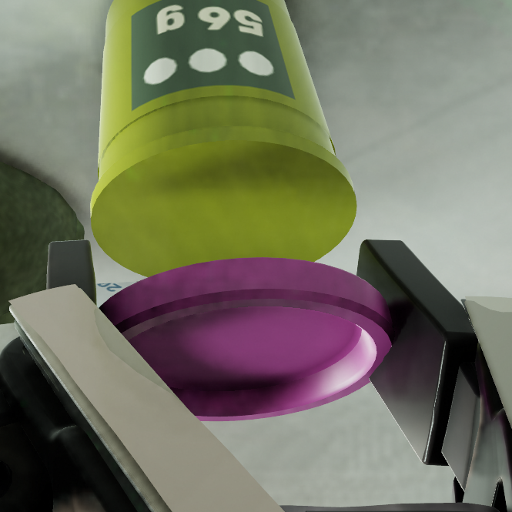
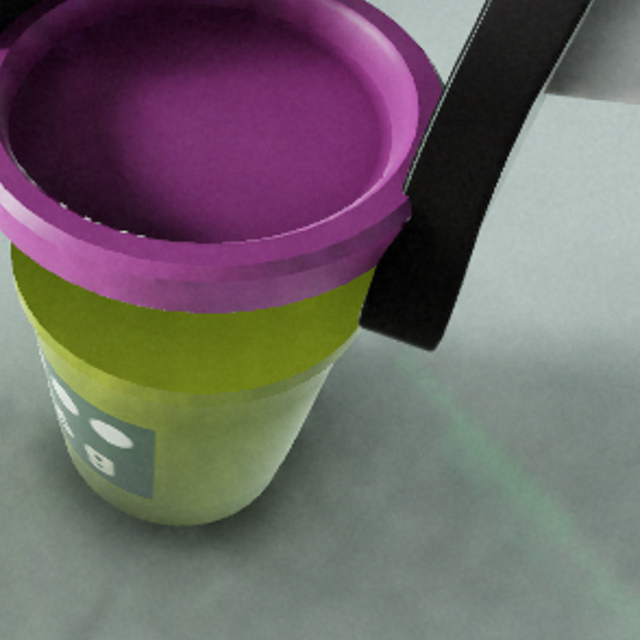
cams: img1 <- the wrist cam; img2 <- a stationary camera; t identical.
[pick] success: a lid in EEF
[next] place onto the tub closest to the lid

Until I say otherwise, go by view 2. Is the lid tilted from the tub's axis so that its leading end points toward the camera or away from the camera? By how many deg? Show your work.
Leading end at (190, 127)
10 mm back along its center line: (194, 56)
If it were straight, that would be at (193, 54)
The difference has a component of 1.6 px toward the camera
At about 5.84 px/mm, that's 1.6 / 5.84 = 0.3 mm
Its tail end leans asin(0.3 / 10) = 2° that way, so its leading end points away from the camera
So: Away, 2 deg
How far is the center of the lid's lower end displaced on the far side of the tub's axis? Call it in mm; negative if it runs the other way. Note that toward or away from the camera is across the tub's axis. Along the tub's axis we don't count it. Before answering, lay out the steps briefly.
View 2: leading end at (190, 127), tub at (187, 234)
View 1: leading end at (234, 331), tub at (222, 221)
Let g be the gap along the axis, d the offset away from view 2's camera, and s the offset to the right in view 2
s ≈ -0.1 mm
In view 2 it looks 11.8 mm out along the axis: 0.66 g + 0.75 d = 11.8
In view 1 it looks 18.4 mm out along the axis: 0.84 g - 0.53 d - 0.13 s = 18.4
Solving: g = 20.5 mm, d = -2.3 mm
So: -2.3
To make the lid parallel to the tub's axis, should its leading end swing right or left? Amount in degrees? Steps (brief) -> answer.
Leading end at (190, 127)
10 mm back along its center line: (194, 56)
If it were straight, that would be at (193, 54)
The difference has a component of 1.7 px right
At about 9.95 px/mm, that's 1.7 / 9.95 = 0.2 mm
Its tail end leans asin(0.2 / 10) = 1° that way, so its leading end points left
So: Right, 1 deg
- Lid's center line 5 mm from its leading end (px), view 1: (238, 359)
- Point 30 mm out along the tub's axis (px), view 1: (236, 380)
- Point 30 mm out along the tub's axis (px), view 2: (194, 45)
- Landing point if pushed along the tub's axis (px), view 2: (186, 247)
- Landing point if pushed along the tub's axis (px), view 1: (225, 228)
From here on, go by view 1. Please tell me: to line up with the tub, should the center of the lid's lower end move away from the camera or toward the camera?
Toward
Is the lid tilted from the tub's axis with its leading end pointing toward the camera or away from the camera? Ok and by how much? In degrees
Toward, 1 deg
